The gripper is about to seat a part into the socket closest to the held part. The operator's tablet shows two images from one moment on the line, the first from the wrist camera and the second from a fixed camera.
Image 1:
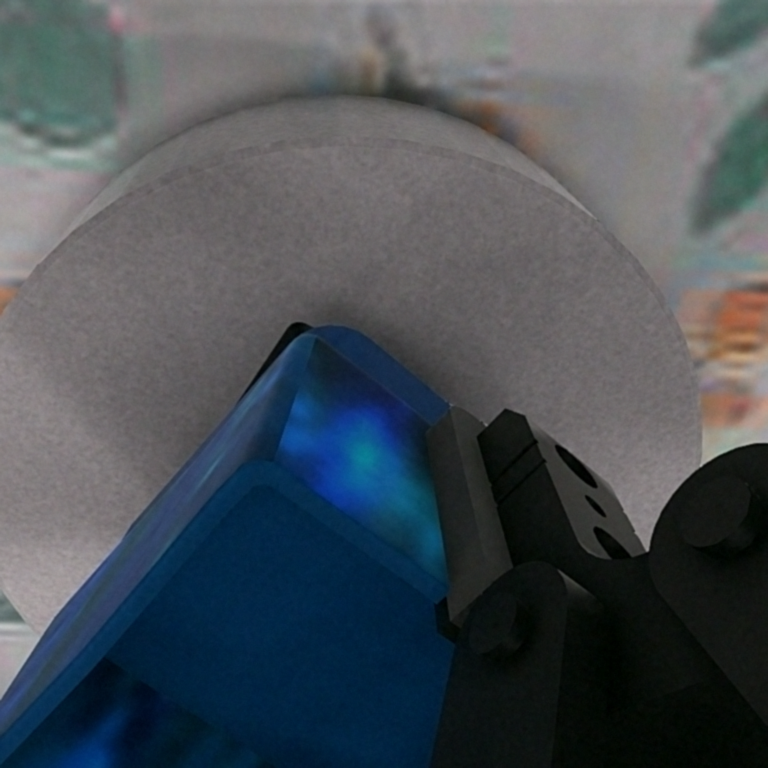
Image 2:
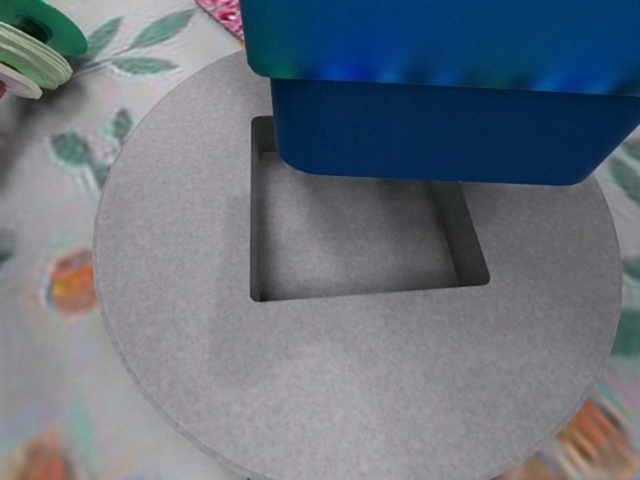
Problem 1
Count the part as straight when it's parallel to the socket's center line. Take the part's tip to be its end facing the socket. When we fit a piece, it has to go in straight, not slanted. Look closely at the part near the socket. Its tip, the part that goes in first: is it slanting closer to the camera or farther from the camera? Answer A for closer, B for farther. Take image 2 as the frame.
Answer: A
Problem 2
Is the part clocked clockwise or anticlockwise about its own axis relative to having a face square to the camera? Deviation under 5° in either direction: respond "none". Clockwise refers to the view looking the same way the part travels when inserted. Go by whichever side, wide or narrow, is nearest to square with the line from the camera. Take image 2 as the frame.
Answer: anticlockwise
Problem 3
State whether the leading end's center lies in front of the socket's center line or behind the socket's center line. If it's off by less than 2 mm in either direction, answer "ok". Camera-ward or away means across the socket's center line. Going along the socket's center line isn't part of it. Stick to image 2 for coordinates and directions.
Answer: behind
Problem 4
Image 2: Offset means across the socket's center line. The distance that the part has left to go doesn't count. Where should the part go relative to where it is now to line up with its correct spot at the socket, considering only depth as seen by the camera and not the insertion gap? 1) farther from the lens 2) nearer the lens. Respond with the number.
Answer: 2
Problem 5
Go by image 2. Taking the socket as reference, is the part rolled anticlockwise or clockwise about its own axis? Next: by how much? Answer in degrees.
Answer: clockwise, 7°
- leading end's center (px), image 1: (351,545)
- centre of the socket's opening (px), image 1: (347,508)
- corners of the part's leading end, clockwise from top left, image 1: (326,301), (607,534), (370,739), (103,555)
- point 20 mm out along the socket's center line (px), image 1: (352,576)
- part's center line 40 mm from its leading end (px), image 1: (327,733)
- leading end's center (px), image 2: (415,88)
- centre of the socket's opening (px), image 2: (357,189)
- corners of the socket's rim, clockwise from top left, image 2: (250,115), (435,107), (492,284), (249,303)
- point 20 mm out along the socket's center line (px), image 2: (368,141)
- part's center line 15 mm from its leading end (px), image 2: (438,11)
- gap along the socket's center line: 27.5 mm
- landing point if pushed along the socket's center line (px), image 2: (389,165)
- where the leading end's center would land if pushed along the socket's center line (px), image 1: (343,452)
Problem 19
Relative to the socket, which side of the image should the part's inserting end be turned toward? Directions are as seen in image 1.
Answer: Left
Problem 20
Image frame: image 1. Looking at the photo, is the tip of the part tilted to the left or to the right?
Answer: To the right.
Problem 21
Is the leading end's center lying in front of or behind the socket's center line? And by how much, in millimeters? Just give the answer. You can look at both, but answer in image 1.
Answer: in front, 13.3 mm
